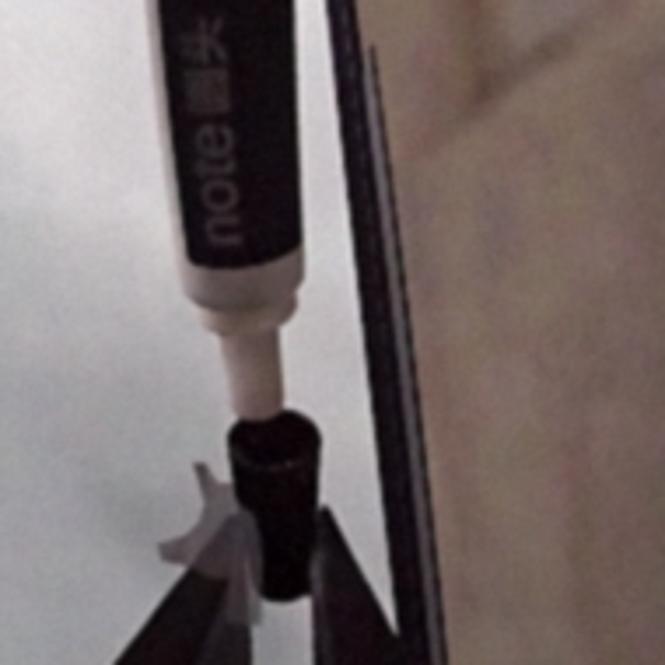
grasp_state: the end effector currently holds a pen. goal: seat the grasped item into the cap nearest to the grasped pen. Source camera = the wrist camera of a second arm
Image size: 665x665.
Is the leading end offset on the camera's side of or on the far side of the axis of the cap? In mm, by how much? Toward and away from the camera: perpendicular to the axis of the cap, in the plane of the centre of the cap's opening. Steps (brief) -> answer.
Leading end at [263, 444], cap at [273, 437]
Gap along the axis ≈ 3.3 mm
Pushed straight in, it lands at [264, 461]
Its miss has a component of 23.7 px towards the camera
Scale that way ≈ 4.72 px/mm
Offset = 23.7 / 4.72 = 5.0 mm
Answer: Camera's side, 5.0 mm
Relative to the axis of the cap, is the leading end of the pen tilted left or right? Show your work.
Leading end at [263, 444]
50 mm back along its center line: [225, 81]
If it were straight, that would be at [252, 80]
The difference has a component of 27.4 px left
At about 9.68 px/mm, that's 27.4 / 9.68 = 2.8 mm
Its tail end leans asin(2.8 / 50) = 3° that way, so its leading end points right
Answer: Right
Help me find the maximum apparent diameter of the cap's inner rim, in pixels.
78 px
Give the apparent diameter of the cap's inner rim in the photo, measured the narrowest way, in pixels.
53 px
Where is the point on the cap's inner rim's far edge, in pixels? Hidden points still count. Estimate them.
[272, 411]
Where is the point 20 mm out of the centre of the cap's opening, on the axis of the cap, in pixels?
[270, 325]
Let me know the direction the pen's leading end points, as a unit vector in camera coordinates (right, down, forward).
[0.00, 0.85, 0.53]
